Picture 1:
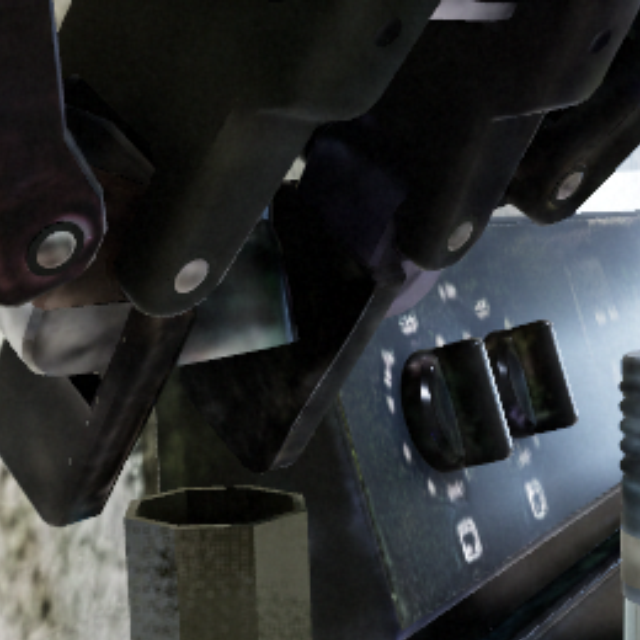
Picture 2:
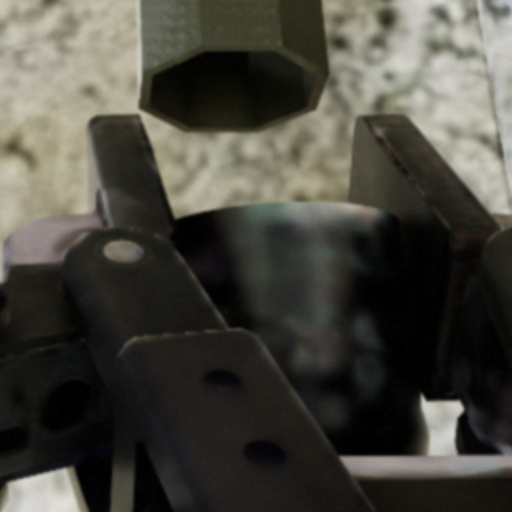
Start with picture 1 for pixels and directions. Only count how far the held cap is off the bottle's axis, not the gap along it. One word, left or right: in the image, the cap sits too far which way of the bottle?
left
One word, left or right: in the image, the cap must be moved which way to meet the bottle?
right
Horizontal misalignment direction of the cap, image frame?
left
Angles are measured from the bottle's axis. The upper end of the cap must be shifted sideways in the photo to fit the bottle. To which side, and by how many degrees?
Right, 8°
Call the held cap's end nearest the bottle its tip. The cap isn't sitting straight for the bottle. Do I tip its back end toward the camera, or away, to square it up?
Toward
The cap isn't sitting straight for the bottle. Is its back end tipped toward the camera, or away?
Away
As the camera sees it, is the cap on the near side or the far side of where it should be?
the near side
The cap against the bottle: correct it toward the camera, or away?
away
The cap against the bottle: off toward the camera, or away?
toward the camera
